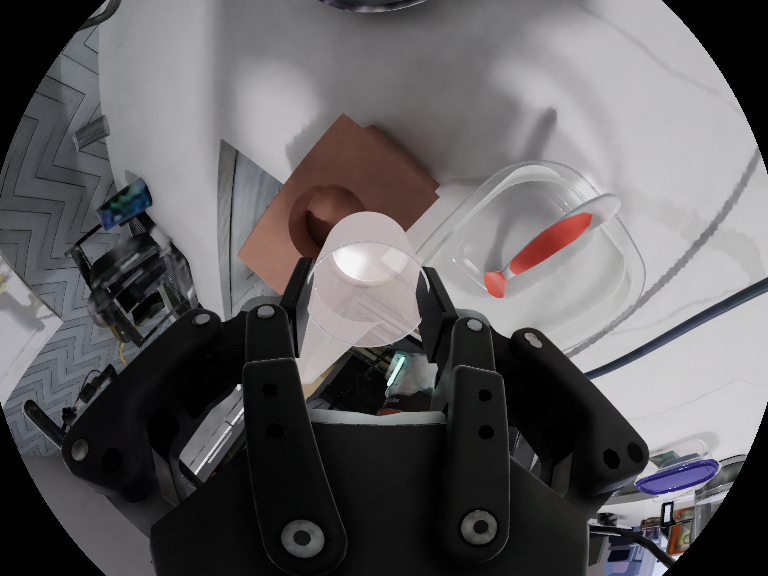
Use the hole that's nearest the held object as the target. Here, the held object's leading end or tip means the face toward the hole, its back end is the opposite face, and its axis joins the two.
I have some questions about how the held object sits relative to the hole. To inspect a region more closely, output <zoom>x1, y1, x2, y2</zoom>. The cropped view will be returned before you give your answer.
<zoom>220, 80, 530, 390</zoom>
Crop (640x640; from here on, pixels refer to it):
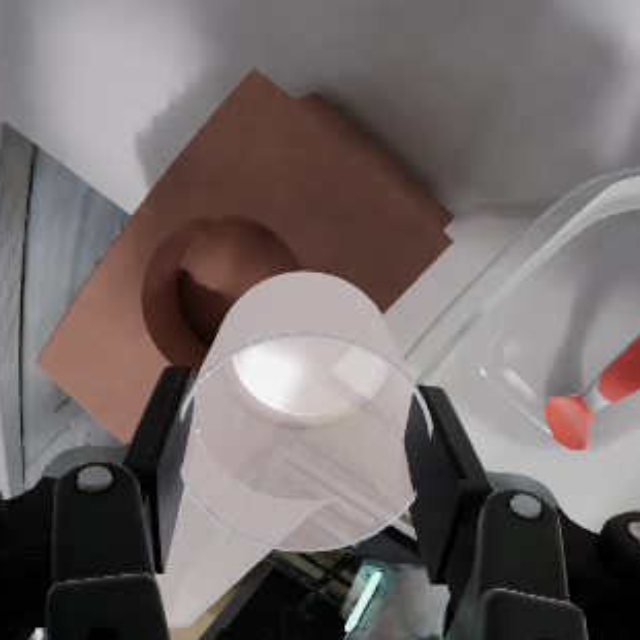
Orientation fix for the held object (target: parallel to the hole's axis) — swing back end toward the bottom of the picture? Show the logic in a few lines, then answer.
Leading end at (304, 351)
30 mm back along its center line: (304, 408)
If it were straight, that would be at (284, 383)
The difference has a component of 26.1 px toward the bottom of the picture
At about 4.6 px/mm, that's 26.1 / 4.6 = 5.7 mm
Its back end leans asin(5.7 / 30) = 11° that way, so its leading end points toward the top of the picture
=> No
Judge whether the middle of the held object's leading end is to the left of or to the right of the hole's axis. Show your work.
Leading end at (304, 351), hole at (220, 301)
Gap along the axis ≈ 6.3 mm
Pushed straight in, it lands at (307, 346)
Its miss has a component of 85.3 px right
Scale that way ≈ 3.66 px/mm
Offset = 85.3 / 3.66 = 23.3 mm
=> Right
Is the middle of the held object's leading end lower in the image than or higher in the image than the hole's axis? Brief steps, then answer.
Leading end at (304, 351), hole at (220, 301)
Gap along the axis ≈ 6.3 mm
Pushed straight in, it lands at (307, 346)
Its miss has a component of 45.6 px toward the bottom of the picture
Scale that way ≈ 3.68 px/mm
Offset = 45.6 / 3.68 = 12.4 mm
=> Lower
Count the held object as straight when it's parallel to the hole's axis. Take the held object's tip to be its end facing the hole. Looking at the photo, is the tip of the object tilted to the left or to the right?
To the left.
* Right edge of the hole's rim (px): (307, 300)
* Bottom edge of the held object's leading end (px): (305, 423)
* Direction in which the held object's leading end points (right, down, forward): [-0.05, -0.52, 0.85]
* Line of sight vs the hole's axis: 18°
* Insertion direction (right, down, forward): [0.08, -0.35, 0.93]
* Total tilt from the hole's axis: 13°
